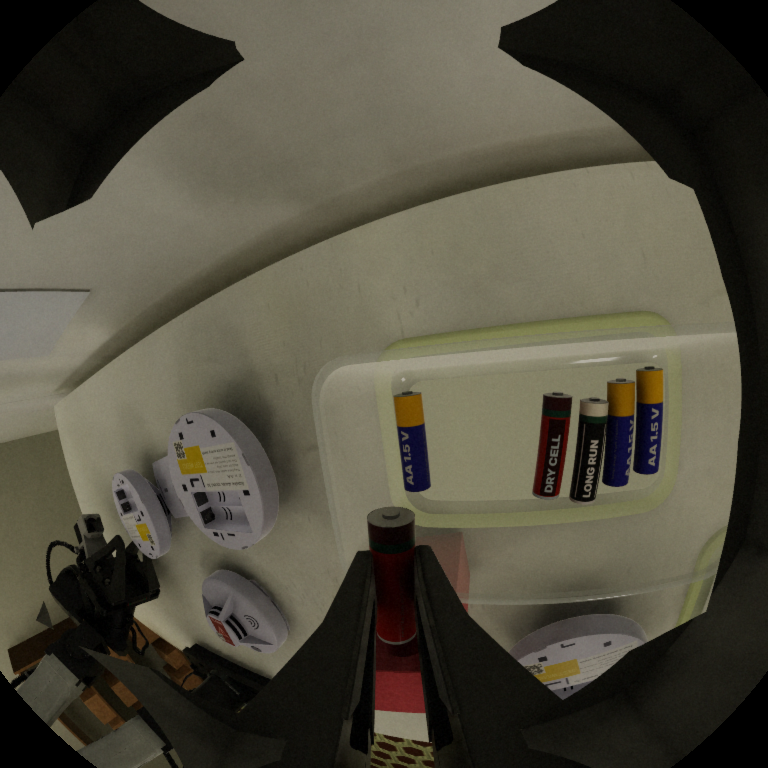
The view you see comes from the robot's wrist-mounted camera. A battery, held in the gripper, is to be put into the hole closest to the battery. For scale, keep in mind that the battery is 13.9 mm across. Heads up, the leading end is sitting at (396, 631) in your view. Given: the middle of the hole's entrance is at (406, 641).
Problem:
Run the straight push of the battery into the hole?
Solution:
No. Swing the battery's back end 11° left and 3° to the far side, pivoting on its leading end. Move the battery 2.2 mm right and 2.4 mm to the far side. Then slide it straight in.
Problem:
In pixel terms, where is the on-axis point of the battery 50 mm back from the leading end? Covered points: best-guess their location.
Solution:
(390, 512)
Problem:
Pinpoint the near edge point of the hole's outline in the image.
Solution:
(412, 655)
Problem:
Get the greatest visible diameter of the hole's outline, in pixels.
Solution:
45 px
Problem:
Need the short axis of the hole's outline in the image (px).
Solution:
29 px
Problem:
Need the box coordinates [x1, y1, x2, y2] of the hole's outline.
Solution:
[384, 626, 428, 656]
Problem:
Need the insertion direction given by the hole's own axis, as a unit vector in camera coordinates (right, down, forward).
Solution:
[0.24, 0.97, 0.04]
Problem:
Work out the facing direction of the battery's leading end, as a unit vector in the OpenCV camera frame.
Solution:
[0.05, 1.00, 0.06]
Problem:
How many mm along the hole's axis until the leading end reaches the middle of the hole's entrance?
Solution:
9.2 mm
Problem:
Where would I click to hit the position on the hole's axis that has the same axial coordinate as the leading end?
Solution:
(401, 625)
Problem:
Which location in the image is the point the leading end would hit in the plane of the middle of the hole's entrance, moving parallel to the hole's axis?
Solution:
(402, 646)
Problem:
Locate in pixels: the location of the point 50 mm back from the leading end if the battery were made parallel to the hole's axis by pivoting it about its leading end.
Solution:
(358, 515)
